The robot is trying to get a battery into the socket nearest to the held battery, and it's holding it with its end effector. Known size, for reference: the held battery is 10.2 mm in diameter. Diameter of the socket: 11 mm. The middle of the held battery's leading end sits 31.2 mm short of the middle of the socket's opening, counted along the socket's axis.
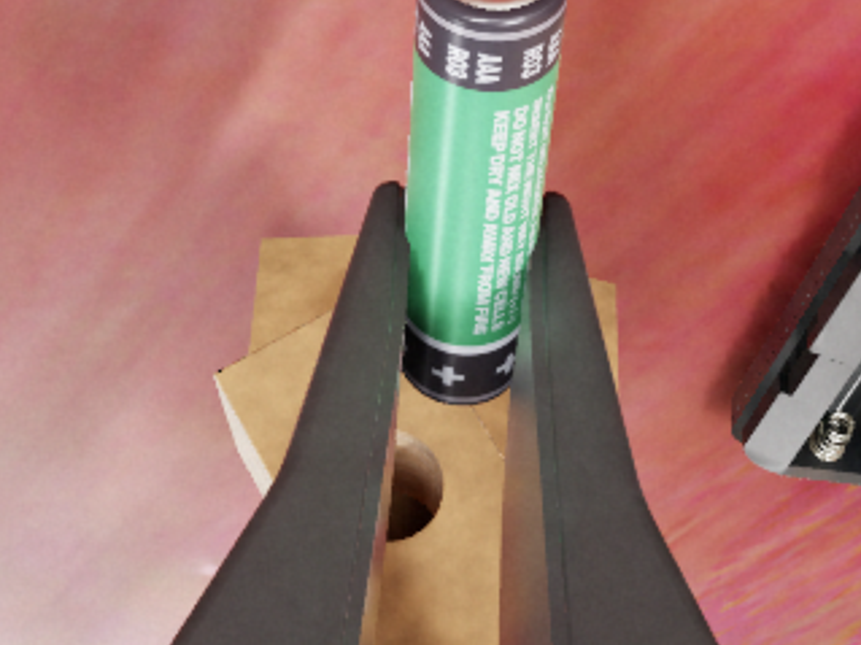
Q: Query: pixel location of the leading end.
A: [458, 367]
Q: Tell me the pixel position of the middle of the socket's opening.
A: [387, 485]
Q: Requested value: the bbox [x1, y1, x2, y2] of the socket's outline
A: [331, 429, 443, 541]
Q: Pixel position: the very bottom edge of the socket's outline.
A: [387, 542]
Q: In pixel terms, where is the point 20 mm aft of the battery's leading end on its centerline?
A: [472, 208]
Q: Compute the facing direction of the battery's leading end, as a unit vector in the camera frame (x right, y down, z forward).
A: [-0.02, 0.71, 0.70]
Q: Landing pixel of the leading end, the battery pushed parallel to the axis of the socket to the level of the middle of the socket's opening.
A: [451, 459]
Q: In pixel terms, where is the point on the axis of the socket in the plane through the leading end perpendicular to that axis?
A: [382, 396]
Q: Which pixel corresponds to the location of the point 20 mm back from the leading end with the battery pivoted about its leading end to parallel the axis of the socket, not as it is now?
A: [464, 288]
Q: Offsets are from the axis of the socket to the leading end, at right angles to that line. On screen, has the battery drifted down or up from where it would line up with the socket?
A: Up
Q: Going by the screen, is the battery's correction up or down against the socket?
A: The correction is down on the screen.
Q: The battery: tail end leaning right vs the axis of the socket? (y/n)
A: Yes
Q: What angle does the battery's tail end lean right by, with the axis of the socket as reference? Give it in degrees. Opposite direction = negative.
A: 2
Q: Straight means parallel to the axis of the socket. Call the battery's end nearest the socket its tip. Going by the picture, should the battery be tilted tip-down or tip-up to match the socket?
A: tip-up
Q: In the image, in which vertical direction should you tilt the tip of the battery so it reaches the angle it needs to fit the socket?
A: Up
